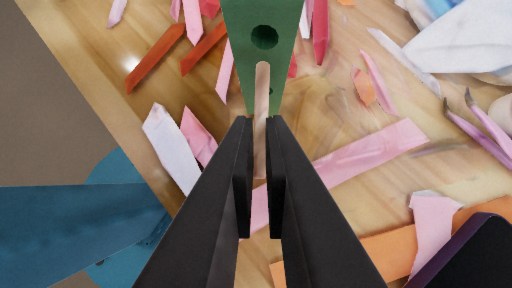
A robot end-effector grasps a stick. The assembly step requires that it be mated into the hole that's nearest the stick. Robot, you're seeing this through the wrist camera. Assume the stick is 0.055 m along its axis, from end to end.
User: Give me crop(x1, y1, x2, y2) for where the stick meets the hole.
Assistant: crop(190, 0, 350, 160)
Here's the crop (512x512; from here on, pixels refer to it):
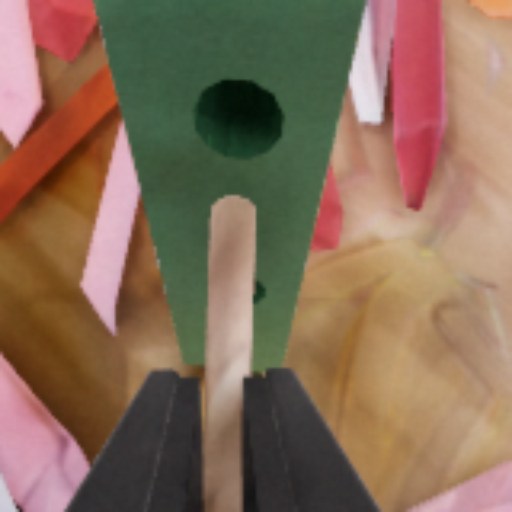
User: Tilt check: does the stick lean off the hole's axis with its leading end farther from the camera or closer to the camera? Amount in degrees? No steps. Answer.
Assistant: 12° closer
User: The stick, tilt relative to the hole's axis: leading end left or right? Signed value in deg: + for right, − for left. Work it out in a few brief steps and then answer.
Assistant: Leading end at (233, 205)
30 mm back along its center line: (226, 404)
If it were straight, that would be at (205, 392)
The difference has a component of 23.5 px right
At about 6.91 px/mm, that's 23.5 / 6.91 = 3.4 mm
Its tail end leans asin(3.4 / 30) = 7° that way, so its leading end points left
=> -7
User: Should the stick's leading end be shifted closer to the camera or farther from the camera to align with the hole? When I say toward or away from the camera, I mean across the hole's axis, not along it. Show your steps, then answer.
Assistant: Leading end at (233, 205), hole at (238, 122)
Gap along the axis ≈ 8.4 mm
Pushed straight in, it lands at (240, 158)
Its miss has a component of 34.9 px farther from the camera
Scale that way ≈ 5.59 px/mm
Offset = 34.9 / 5.59 = 6.2 mm
=> closer
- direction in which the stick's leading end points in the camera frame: [0.04, -1.00, -0.01]
